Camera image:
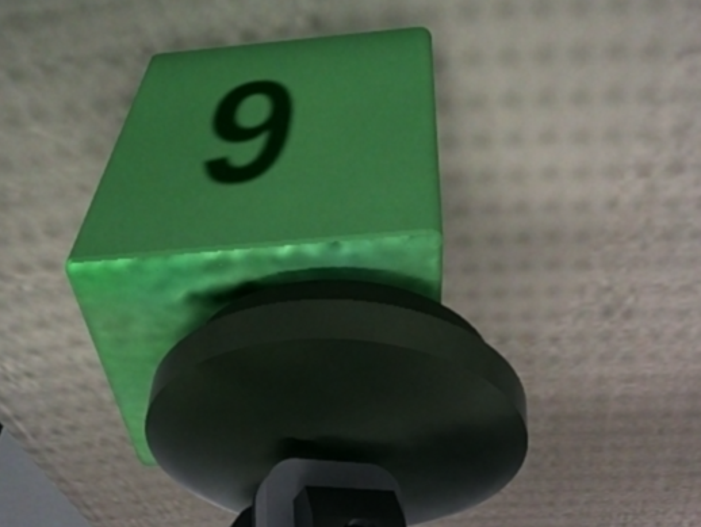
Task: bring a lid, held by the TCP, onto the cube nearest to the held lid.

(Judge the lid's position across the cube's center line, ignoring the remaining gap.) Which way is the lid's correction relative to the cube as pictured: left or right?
Left
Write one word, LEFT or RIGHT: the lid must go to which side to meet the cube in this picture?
LEFT
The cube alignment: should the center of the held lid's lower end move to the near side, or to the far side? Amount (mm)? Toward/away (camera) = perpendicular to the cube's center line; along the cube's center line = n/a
far side, 3.6 mm
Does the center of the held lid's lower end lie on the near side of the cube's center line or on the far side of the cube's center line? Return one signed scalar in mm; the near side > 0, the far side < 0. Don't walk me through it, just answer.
3.6
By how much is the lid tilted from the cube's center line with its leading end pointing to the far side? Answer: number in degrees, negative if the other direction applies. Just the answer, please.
-0.8
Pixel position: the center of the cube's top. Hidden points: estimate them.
[266, 374]
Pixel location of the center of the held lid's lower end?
[343, 378]
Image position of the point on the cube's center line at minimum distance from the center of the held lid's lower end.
[264, 382]
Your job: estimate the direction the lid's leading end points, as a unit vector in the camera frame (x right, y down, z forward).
[0.01, -0.72, 0.70]
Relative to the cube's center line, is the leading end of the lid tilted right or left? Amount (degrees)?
right, 0.3°
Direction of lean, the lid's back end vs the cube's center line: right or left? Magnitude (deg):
left, 0.3°
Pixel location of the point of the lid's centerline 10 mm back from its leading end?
[339, 425]
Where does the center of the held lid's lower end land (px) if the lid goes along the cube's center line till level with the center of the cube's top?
[343, 369]
